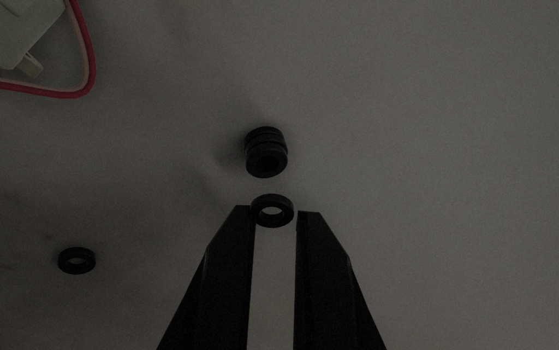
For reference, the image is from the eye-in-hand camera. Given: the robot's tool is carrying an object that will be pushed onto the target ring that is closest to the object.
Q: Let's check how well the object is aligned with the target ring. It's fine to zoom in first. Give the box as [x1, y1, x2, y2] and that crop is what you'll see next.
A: [190, 120, 320, 250]
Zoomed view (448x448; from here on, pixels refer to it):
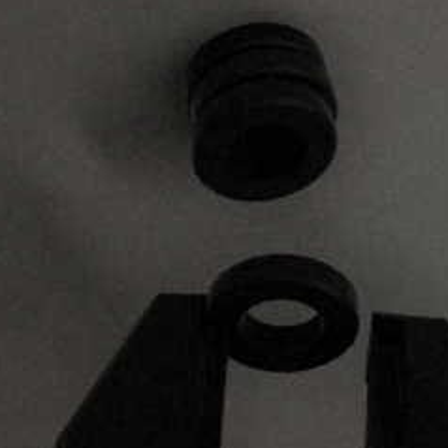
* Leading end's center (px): (282, 300)
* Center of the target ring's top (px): (266, 153)
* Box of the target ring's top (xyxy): [192, 100, 338, 205]
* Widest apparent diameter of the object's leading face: 152 px
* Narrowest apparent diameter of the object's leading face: 97 px
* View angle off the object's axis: 50°
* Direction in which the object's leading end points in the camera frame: [0.01, -0.74, 0.68]
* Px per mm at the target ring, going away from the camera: 10.7
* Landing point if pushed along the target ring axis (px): (257, 189)
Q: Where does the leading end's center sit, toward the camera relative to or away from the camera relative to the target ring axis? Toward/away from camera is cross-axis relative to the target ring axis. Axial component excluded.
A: Away
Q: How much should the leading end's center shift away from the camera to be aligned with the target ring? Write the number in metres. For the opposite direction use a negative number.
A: -0.003
